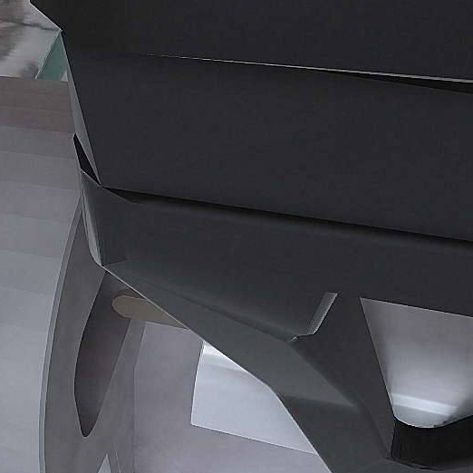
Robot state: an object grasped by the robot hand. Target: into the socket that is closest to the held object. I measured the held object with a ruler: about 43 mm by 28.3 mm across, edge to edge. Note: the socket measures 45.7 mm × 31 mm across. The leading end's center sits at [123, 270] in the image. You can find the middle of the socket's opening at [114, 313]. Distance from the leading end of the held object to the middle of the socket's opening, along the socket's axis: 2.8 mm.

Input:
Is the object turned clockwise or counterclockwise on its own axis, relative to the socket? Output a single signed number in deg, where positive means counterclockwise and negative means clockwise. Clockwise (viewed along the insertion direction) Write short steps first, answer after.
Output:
Across its leading end, its midline runs from [111, 304] to [134, 237]
Matched to the socket, that would run from [111, 303] to [134, 238]
So it's rolled about 2° counterclockwise
Answer: 2
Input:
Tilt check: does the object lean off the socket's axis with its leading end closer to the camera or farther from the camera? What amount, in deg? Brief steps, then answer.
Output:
Leading end at [123, 270]
50 mm back along its center line: [454, 329]
If it were straight, that would be at [456, 325]
The difference has a component of 0.9 px farther from the camera
At about 1.63 px/mm, that's 0.9 / 1.63 = 0.6 mm
Its tail end leans asin(0.6 / 50) = 1° that way, so its leading end points closer to the camera
Answer: 1° closer
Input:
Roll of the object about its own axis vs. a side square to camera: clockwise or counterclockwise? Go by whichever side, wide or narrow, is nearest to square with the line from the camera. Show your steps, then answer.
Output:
Across its leading end, its midline runs from [111, 304] to [134, 237]
Square to the camera, that would run from [114, 311] to [131, 227]
So it's rolled about 36° clockwise
Answer: clockwise
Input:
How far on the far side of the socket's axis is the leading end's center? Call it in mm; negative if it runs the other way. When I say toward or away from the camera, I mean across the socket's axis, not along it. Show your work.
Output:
Leading end at [123, 270], socket at [114, 313]
Gap along the axis ≈ 2.8 mm
Pushed straight in, it lands at [106, 267]
Its miss has a component of 16.3 px closer to the camera
Scale that way ≈ 1.19 px/mm
Offset = 16.3 / 1.19 = 13.7 mm
Answer: -13.7
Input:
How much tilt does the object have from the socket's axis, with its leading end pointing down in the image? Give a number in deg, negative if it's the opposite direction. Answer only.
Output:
-1
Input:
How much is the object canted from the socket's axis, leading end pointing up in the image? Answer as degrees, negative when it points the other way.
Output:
1
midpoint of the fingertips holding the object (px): [400, 351]
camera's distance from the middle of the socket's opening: 13.8 cm
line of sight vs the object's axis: 79°
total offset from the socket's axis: 15.7 mm
